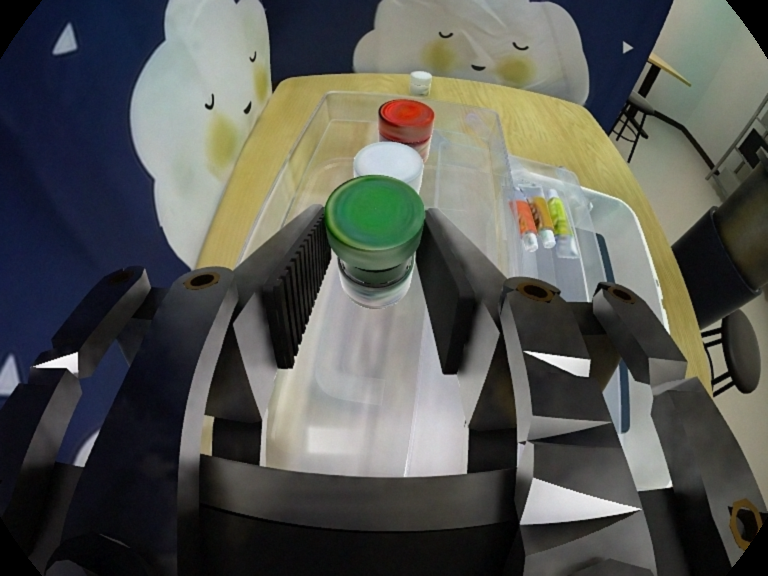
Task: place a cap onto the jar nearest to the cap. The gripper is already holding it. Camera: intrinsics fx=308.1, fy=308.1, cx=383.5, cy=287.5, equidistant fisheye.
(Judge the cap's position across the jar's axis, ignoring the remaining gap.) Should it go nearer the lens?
No

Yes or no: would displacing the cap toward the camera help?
No
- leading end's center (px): (374, 229)
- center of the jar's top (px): (375, 241)
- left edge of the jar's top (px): (339, 241)
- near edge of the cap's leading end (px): (374, 270)
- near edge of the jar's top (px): (375, 272)
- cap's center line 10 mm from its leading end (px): (374, 211)
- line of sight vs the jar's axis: 35 deg
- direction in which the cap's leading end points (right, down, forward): [-0.03, 0.44, 0.90]
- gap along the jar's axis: 11.1 mm
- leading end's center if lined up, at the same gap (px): (375, 223)
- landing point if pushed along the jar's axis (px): (374, 247)
